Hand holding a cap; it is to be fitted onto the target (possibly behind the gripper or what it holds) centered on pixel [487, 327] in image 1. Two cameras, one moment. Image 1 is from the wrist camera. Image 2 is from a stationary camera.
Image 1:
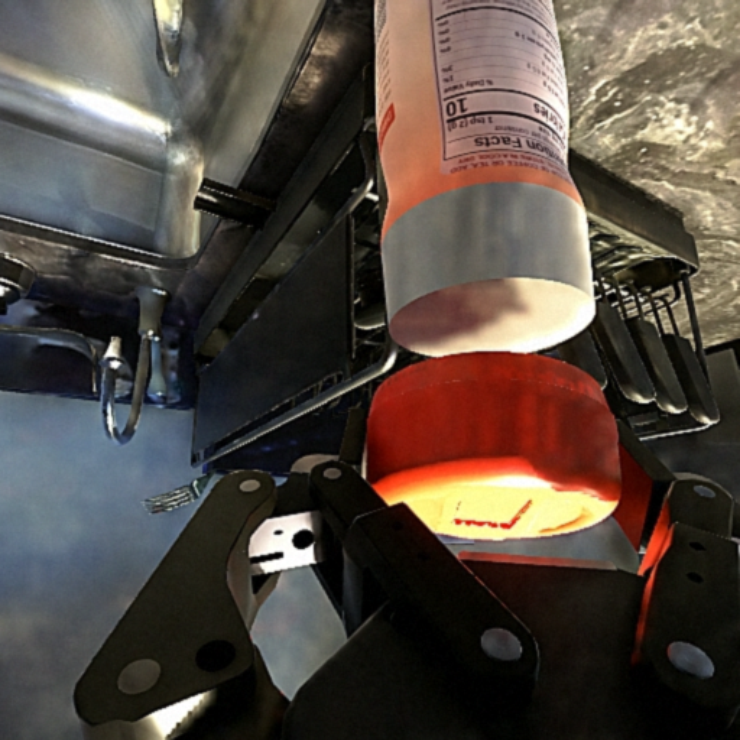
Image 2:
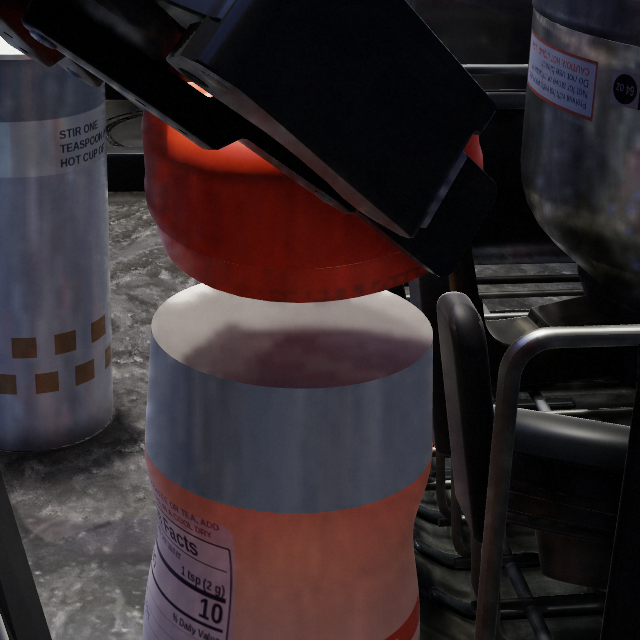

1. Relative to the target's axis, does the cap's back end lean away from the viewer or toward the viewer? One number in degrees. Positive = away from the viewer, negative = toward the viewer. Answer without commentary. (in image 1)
-13
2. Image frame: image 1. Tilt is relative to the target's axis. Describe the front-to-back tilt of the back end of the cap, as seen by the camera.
Leaning toward the camera
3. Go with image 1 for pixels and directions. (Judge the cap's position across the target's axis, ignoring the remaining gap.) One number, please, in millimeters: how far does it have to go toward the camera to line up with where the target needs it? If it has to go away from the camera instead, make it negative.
+3 mm
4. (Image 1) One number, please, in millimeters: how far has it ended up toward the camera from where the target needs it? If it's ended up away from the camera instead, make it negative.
-3 mm
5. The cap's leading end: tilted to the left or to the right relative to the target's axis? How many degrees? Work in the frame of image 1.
right, 2 degrees
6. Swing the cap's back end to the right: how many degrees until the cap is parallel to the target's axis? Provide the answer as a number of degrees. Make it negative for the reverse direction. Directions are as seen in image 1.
2
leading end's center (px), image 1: (482, 409)
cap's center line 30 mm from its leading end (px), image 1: (486, 502)
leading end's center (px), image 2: (317, 214)
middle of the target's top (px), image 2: (292, 324)
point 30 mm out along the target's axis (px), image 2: (297, 203)
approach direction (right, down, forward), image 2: [-0.04, 0.91, 0.41]
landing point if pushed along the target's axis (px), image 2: (313, 325)
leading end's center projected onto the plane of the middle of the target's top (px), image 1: (475, 331)
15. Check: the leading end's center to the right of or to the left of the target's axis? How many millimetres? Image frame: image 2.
right, 5 mm
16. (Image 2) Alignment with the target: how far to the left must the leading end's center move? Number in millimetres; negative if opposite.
5
